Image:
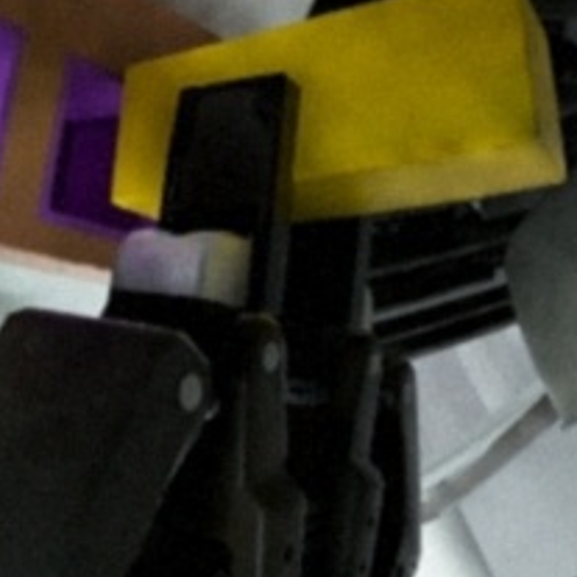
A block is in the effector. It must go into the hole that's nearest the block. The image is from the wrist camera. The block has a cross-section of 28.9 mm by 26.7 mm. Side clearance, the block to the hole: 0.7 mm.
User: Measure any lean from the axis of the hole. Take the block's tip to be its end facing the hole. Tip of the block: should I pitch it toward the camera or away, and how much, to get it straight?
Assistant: Away, 7°
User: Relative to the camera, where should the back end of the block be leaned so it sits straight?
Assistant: Toward the camera
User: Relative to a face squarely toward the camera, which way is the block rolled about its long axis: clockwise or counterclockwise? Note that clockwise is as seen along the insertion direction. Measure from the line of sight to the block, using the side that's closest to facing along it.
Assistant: clockwise
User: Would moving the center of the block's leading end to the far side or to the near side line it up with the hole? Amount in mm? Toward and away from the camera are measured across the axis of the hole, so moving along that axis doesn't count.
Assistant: near side, 6 mm
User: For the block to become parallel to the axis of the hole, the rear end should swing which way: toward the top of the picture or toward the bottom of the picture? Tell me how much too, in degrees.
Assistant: down, 2°
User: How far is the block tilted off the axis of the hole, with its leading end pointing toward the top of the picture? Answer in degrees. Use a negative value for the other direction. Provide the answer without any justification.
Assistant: -2
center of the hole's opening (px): x=112, y=154
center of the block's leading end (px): x=158, y=152
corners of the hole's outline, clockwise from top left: x=74, y=64, x=168, y=107, x=150, y=238, x=47, y=209
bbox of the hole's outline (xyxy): [47, 64, 168, 238]
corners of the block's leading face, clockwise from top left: x=124, y=65, x=200, y=110, x=192, y=233, x=108, y=203
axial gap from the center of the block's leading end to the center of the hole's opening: 8 mm
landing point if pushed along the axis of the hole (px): x=134, y=155
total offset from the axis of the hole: 6 mm
